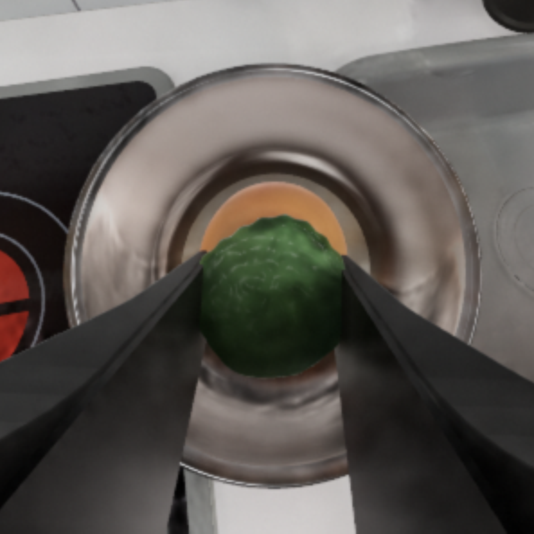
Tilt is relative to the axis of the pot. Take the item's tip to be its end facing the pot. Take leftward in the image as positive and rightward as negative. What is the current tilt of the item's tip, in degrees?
-2°

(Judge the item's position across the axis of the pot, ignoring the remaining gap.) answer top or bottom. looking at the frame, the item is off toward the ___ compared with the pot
bottom

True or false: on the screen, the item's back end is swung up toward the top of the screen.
False

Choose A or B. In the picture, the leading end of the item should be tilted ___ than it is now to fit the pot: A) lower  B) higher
A
